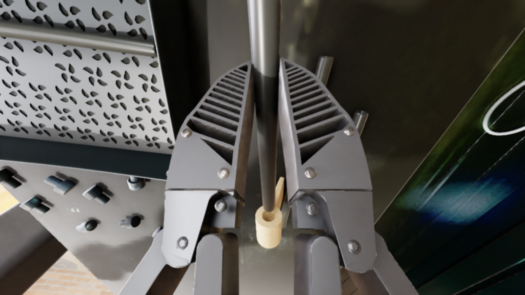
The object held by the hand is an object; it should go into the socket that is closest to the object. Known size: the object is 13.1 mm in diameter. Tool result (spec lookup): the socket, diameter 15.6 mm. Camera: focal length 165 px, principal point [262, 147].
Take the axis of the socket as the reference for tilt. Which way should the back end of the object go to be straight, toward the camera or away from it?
Away from the camera, by 12°.
